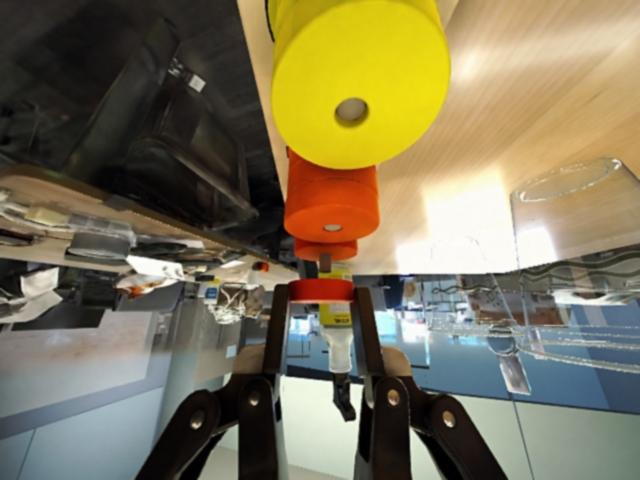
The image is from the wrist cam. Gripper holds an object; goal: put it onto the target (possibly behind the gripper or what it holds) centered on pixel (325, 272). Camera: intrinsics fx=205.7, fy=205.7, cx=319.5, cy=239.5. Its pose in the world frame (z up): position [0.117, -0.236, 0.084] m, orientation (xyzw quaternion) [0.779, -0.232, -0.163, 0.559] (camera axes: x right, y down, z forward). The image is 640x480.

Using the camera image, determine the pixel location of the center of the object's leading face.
(320, 283)

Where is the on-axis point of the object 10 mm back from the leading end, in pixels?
(320, 301)

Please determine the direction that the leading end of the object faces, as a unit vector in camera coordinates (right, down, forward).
[0.00, -0.94, 0.33]

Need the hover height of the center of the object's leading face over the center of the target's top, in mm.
5.7 mm

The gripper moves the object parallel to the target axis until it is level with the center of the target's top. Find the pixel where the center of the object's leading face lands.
(320, 273)

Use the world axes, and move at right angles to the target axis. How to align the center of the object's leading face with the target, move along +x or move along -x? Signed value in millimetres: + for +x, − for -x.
3.6

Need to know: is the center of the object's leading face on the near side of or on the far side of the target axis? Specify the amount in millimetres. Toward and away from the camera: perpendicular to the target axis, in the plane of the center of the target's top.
Hard to tell from this view: somewhere between 3.0 mm to the near side and 11.0 mm to the far side. A closer look or another angle would help.

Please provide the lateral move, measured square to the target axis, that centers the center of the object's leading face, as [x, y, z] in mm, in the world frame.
[3.6, 0.7, 0.0]

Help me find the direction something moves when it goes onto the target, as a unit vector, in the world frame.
[0.00, 0.00, -1.00]

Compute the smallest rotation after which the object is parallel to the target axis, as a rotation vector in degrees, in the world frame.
[1, 0, 0]

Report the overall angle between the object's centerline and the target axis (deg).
0.9°
